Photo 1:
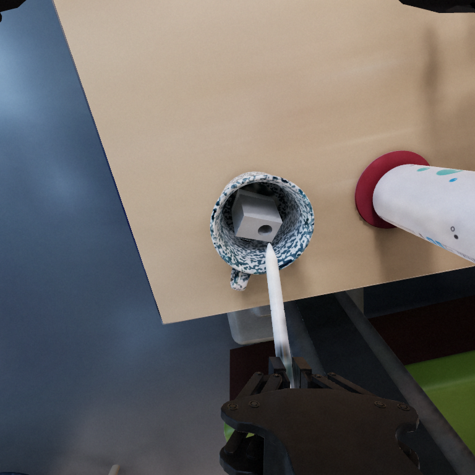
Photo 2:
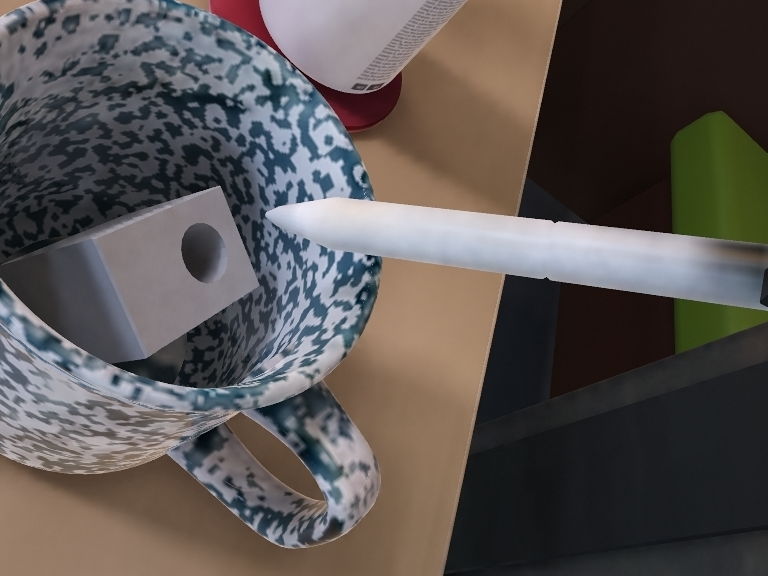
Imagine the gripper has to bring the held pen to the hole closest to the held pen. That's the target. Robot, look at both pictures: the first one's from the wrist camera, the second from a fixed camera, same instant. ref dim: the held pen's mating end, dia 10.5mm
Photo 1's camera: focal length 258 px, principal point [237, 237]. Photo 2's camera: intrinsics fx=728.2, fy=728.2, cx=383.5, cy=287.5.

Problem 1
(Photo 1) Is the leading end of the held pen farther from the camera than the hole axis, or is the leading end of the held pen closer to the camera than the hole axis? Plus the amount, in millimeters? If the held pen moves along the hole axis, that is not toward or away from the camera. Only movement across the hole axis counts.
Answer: 6.3 mm closer
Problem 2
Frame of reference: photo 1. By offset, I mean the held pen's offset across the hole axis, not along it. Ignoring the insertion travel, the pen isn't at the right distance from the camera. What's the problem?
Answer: It's too close to the camera.
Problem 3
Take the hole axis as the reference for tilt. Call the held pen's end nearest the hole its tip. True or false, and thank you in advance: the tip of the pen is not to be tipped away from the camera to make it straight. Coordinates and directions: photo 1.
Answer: False
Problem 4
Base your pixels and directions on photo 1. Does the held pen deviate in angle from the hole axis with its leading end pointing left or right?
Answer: Right
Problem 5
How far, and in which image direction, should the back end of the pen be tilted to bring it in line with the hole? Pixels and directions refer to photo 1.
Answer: 8° to the right
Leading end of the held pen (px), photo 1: [269, 243]
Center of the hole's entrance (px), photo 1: [265, 230]
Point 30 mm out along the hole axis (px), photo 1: [271, 252]
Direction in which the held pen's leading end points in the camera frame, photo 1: [-0.05, -0.88, 0.47]
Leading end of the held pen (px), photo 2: [267, 214]
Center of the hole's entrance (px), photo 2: [205, 253]
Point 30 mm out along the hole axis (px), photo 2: [305, 228]
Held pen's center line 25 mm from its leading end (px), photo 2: [376, 228]
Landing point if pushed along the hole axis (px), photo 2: [186, 236]
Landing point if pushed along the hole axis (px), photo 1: [264, 225]
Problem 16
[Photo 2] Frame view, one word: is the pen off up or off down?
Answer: up
